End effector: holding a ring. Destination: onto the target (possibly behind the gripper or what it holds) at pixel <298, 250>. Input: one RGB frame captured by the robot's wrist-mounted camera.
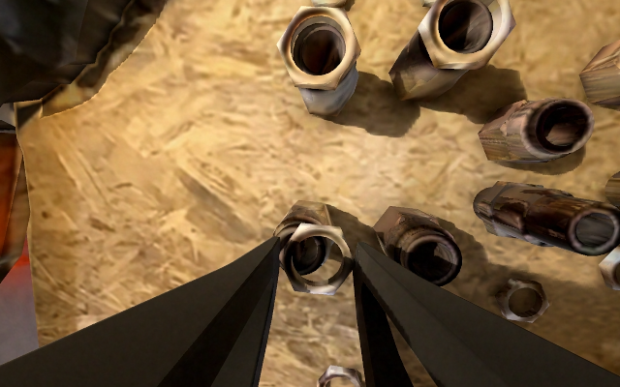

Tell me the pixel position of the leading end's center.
(317, 257)

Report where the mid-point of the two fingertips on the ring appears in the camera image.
(317, 254)

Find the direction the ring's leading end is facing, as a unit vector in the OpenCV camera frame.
[0.00, -0.10, 0.99]

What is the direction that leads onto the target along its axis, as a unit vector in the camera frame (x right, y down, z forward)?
[0.09, -0.12, 0.99]

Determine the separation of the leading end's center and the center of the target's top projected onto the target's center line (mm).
3

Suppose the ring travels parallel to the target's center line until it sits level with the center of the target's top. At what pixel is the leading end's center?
(317, 254)

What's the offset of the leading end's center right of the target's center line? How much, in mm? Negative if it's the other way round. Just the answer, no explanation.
8

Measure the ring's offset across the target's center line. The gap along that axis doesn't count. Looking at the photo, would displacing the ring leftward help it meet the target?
Yes

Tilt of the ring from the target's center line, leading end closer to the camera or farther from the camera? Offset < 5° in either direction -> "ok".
ok
